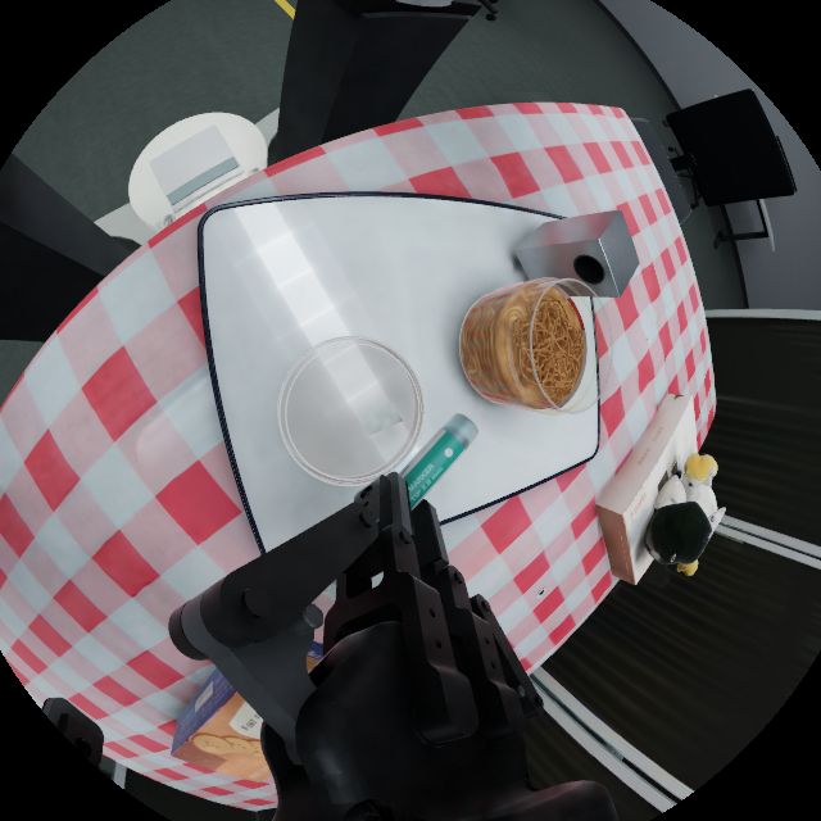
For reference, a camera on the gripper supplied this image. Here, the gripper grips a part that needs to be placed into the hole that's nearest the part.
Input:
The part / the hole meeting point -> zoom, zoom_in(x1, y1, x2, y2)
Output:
zoom_in(300, 190, 640, 530)
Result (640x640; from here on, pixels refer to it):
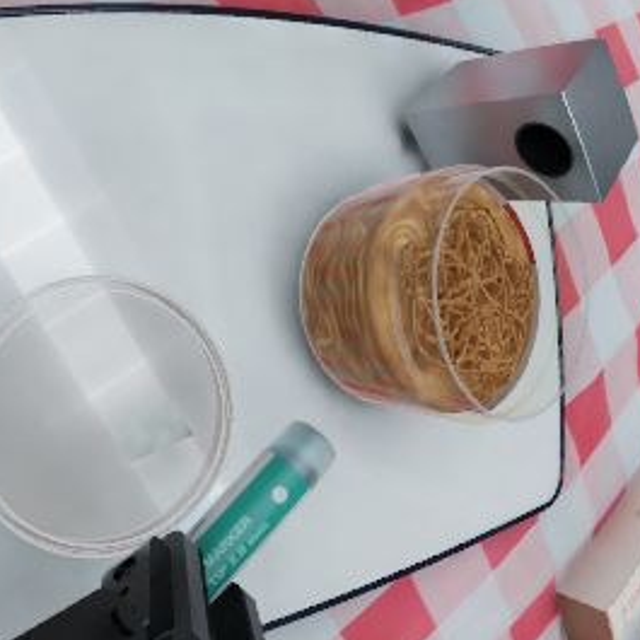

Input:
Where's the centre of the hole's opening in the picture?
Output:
(543, 150)

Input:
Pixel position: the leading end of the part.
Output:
(315, 438)

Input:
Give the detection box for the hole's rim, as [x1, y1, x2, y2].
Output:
[517, 125, 570, 175]

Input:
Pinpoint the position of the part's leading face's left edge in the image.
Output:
(293, 418)

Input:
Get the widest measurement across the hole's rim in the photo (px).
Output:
60 px

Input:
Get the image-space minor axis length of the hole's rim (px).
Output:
41 px

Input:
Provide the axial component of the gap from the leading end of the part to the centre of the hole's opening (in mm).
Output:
126.7 mm

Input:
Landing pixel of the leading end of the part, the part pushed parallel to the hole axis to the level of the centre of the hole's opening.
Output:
(534, 162)

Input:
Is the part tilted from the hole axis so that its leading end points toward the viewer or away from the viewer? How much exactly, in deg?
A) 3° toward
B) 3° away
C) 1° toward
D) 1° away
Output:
B

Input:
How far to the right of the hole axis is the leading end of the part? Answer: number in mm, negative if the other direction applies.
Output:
-0.1

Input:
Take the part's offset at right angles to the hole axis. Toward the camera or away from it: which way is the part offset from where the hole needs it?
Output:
Away

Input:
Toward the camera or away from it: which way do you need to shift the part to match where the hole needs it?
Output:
Toward
